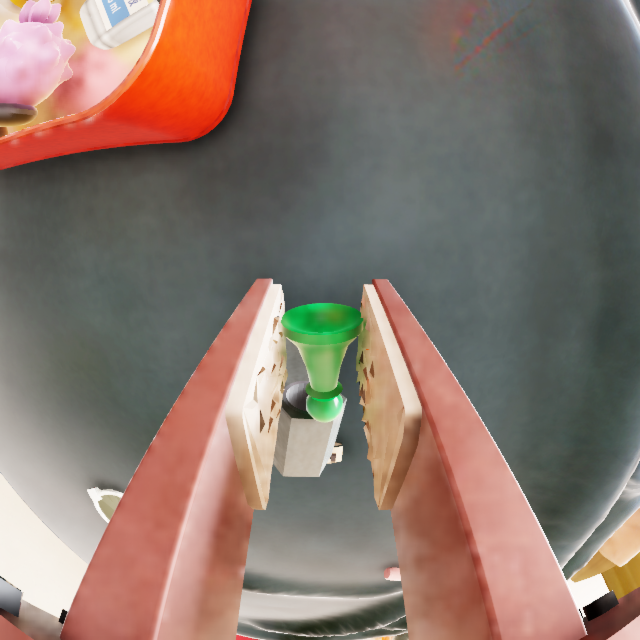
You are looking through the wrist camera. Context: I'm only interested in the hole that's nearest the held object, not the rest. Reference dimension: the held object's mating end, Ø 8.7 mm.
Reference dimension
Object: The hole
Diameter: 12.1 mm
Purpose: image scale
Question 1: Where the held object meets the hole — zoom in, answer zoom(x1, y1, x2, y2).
zoom(160, 280, 390, 510)
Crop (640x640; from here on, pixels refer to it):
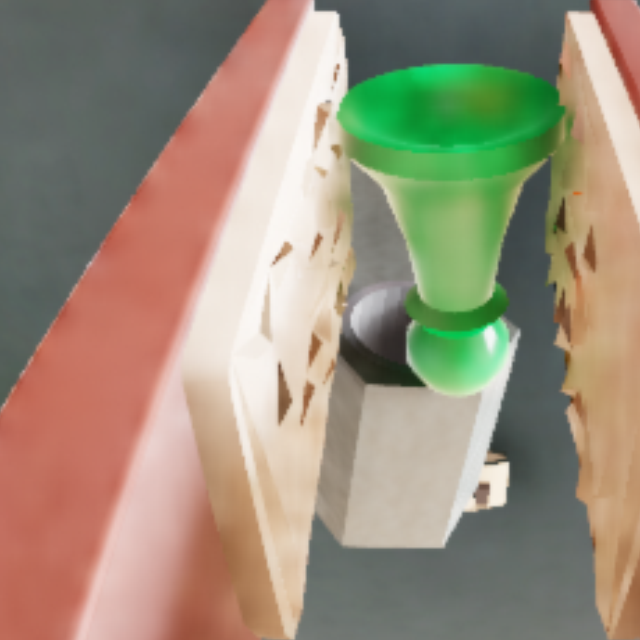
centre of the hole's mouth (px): (415, 324)
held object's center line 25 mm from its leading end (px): (450, 119)
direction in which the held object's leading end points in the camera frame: [0.03, 0.92, 0.39]
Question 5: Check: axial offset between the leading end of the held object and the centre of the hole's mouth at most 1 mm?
yes
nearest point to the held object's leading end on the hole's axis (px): (415, 324)
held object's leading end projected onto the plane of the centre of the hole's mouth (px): (458, 382)
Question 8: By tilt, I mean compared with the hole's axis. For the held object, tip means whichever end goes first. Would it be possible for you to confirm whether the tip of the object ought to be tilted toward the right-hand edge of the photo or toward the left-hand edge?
It ought to be tilted toward the left-hand edge.
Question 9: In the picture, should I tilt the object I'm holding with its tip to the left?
Yes
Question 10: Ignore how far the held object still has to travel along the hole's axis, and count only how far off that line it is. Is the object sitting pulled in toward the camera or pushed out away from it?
Pulled in toward the camera, 7 mm.
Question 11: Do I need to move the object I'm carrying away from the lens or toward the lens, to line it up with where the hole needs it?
I need to move it away from the lens.
